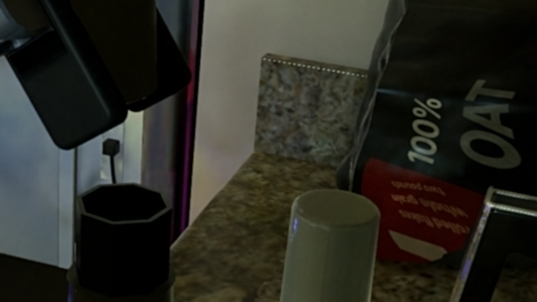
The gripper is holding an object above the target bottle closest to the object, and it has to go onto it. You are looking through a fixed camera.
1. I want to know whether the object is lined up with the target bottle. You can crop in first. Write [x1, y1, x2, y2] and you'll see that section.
[0, 0, 300, 300]
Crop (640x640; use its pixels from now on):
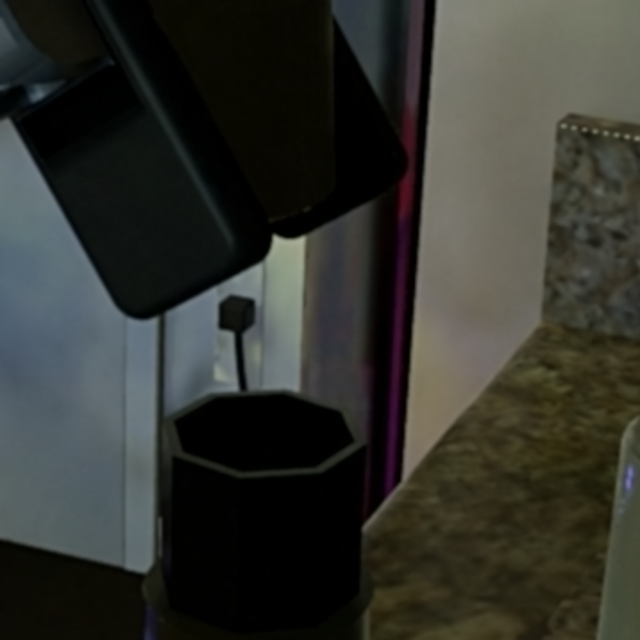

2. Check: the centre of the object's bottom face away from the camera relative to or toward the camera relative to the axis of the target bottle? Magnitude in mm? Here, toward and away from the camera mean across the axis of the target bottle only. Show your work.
Bottom at (205, 188), target bottle at (263, 431)
Gap along the axis ≈ 31.8 mm
Pushed straight on, it lands at (202, 420)
Its miss has a component of 10.2 px away from the camera
Scale that way ≈ 3.41 px/mm
Offset = 10.2 / 3.41 = 3.0 mm
So: away, 3.0 mm

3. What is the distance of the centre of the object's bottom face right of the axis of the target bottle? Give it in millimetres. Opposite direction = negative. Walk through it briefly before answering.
Bottom at (205, 188), target bottle at (263, 431)
Gap along the axis ≈ 31.8 mm
Pushed straight on, it lands at (202, 420)
Its miss has a component of 62.2 px left
Scale that way ≈ 7.85 px/mm
Offset = 62.2 / 7.85 = 7.9 mm
So: -7.9

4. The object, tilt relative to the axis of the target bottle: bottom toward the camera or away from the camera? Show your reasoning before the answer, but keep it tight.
If it were straight, the object would be seen about 70° from end-on
It's seen about 72° from end-on
Its top leans 72 - 70 = 2° away from the camera, so its bottom points toward the camera
So: toward

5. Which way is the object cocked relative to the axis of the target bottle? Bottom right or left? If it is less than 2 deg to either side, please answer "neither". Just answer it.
right

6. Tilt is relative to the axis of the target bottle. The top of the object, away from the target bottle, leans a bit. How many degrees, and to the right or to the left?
3° to the left
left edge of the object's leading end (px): (73, 191)
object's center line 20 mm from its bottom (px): (199, 30)
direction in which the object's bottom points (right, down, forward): [-0.02, 0.93, 0.36]
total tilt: 4 deg
